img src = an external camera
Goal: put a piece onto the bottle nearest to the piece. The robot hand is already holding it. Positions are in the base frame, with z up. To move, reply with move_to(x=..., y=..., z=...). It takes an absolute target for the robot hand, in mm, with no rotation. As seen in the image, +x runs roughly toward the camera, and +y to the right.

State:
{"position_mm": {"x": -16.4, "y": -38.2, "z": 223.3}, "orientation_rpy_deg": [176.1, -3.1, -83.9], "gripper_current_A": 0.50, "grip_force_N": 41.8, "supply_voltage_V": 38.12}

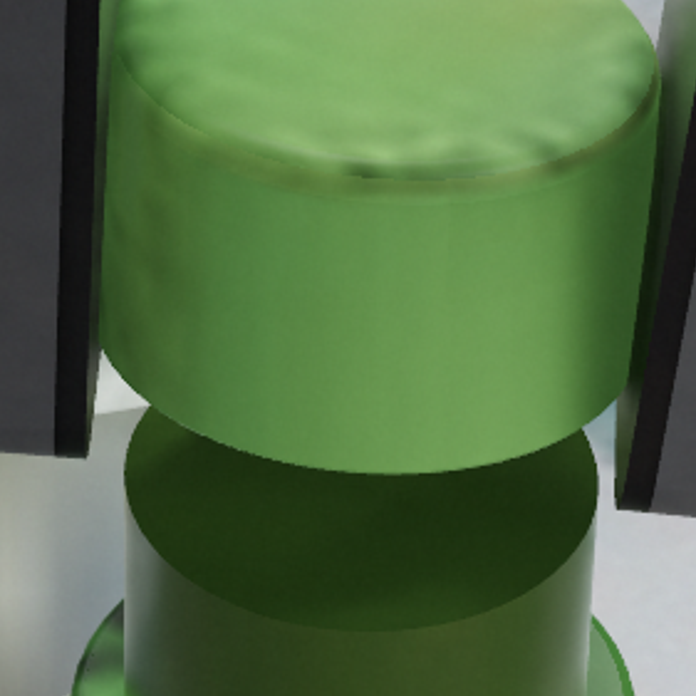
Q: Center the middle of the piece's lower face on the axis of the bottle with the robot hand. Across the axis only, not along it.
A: move_to(x=-16.5, y=-38.2, z=223.3)
